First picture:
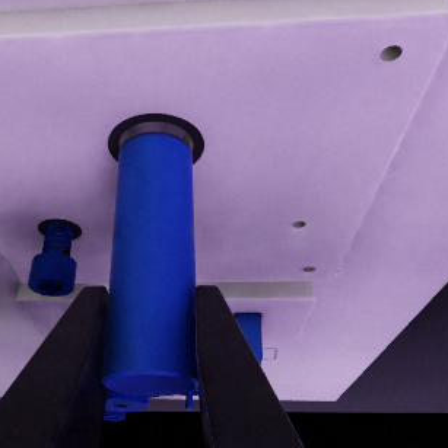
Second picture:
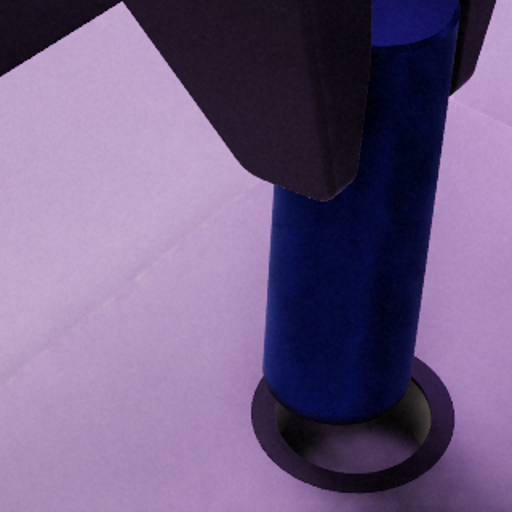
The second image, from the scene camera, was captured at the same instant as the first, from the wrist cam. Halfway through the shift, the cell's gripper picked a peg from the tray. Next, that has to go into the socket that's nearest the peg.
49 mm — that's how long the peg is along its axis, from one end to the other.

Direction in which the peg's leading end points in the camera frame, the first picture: [0.02, -0.82, 0.57]
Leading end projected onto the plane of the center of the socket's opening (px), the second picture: [334, 398]
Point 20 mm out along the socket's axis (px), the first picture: [153, 221]
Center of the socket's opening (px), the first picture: [155, 146]
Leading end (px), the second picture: [336, 371]
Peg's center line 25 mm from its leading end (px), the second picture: [354, 197]
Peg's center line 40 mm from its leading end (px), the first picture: [151, 331]
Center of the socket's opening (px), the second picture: [353, 411]
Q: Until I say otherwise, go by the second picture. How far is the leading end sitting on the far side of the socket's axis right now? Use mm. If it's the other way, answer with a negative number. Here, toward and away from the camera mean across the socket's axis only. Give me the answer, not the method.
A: +1.7
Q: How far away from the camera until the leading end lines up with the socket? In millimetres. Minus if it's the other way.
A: -1.7
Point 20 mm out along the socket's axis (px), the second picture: [366, 278]
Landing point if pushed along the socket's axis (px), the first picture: [156, 138]
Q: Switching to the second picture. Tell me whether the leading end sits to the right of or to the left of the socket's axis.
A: Left
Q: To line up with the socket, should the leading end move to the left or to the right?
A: Right
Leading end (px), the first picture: [155, 153]
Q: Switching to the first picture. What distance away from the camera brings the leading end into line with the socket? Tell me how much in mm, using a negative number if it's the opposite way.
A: +2.8
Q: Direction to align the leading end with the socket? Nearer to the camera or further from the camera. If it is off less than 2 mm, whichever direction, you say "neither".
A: Further
